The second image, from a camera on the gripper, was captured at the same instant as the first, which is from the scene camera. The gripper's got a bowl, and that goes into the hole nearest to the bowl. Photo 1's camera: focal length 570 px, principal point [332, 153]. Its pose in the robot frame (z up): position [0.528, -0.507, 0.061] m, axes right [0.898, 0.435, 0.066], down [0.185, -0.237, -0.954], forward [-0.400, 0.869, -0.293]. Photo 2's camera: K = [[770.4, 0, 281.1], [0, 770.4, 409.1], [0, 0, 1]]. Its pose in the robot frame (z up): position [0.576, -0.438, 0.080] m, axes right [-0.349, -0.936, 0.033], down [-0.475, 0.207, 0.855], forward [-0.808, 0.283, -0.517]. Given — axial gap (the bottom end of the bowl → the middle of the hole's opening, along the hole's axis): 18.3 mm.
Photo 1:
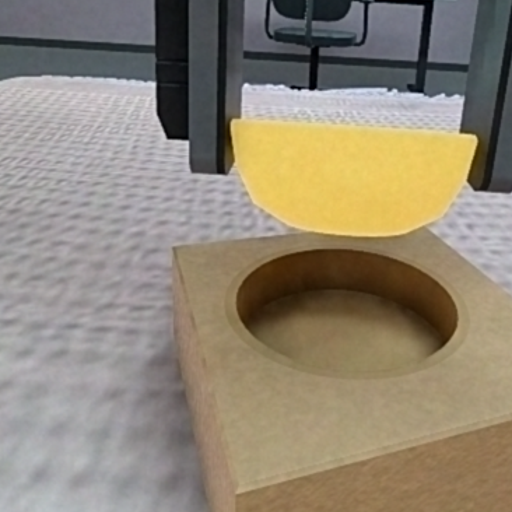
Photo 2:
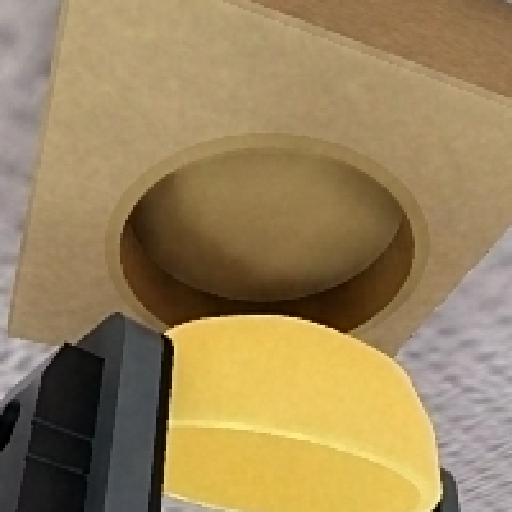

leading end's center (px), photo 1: [346, 224]
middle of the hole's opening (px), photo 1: [346, 298]
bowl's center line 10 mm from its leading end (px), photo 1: [349, 175]
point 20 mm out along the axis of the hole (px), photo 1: [353, 213]
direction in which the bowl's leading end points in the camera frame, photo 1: [-0.07, 1.00, 0.04]
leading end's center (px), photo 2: [284, 356]
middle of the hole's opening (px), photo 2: [267, 265]
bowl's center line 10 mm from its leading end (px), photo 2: [274, 417]
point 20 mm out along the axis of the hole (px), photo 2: [270, 366]
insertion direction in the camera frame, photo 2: [-0.03, -0.86, 0.52]
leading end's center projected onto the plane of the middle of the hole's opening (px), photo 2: [281, 264]
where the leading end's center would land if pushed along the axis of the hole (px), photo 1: [340, 302]
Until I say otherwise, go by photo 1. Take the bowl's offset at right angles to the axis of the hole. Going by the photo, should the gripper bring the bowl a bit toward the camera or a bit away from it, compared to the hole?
A bit away from the camera, 1.8 mm.
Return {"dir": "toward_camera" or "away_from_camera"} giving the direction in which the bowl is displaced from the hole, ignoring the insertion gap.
{"dir": "toward_camera"}
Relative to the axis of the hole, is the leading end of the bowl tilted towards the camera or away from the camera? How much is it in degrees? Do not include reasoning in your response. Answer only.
15° towards
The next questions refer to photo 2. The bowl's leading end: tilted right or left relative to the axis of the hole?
right
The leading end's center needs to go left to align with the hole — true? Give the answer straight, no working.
yes
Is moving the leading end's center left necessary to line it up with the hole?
yes
